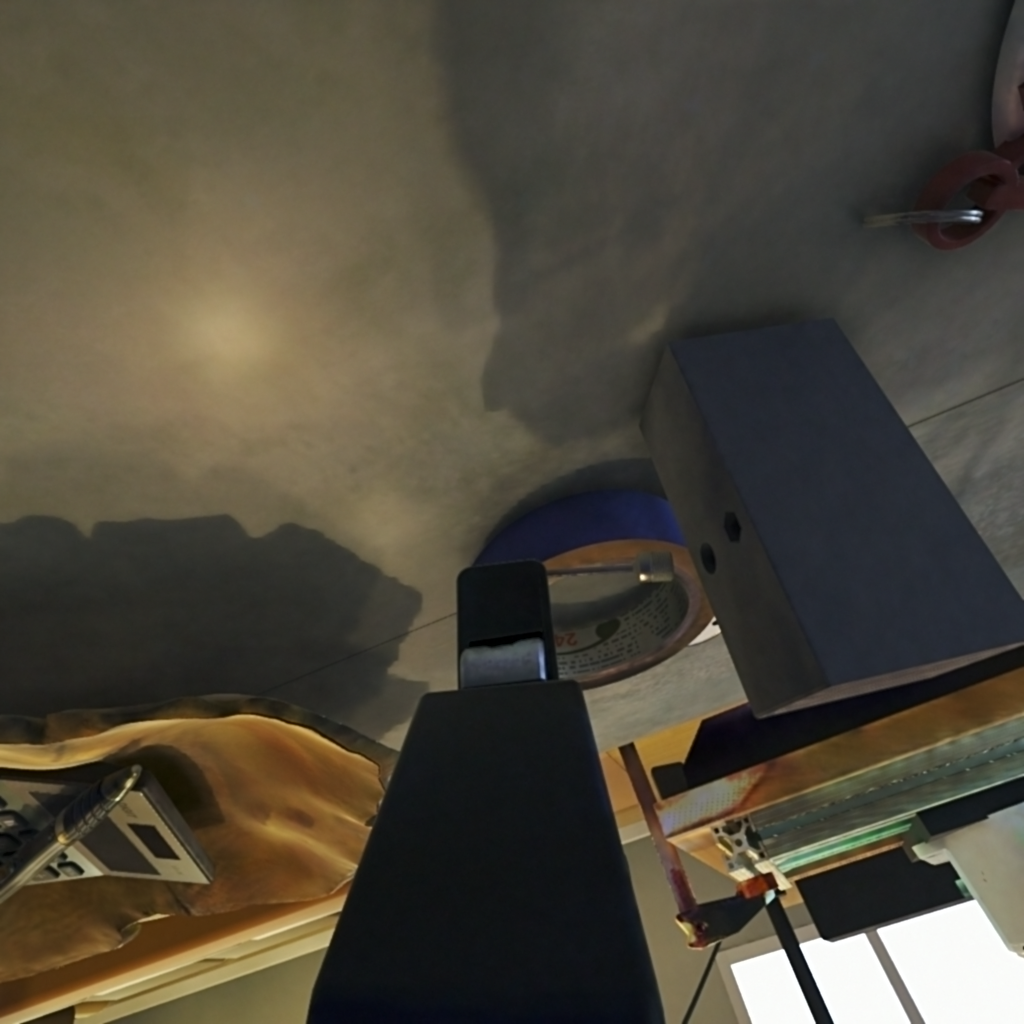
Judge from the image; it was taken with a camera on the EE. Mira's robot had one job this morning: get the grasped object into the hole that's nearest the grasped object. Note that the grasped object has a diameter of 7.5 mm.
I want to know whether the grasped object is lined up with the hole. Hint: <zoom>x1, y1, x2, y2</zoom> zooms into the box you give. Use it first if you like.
<zoom>500, 440, 780, 720</zoom>
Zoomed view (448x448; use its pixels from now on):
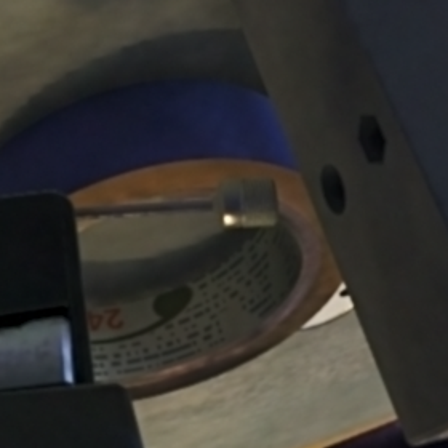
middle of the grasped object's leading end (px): [274, 200]
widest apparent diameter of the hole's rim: 53 px
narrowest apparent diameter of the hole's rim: 23 px
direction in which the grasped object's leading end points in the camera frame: [0.99, -0.08, -0.09]
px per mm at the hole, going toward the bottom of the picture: 6.3
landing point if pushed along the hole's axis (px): [347, 186]
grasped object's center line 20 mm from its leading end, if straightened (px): [149, 225]
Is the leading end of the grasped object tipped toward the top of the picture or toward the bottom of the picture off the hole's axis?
down
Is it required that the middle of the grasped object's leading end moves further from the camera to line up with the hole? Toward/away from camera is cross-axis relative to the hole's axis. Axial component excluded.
yes
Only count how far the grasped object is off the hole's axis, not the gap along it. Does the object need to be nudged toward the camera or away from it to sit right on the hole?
Away from it
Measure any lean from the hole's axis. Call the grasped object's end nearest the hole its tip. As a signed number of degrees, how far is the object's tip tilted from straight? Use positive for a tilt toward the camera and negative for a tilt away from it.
+11°
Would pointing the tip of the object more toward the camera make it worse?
Yes
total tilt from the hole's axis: 14°
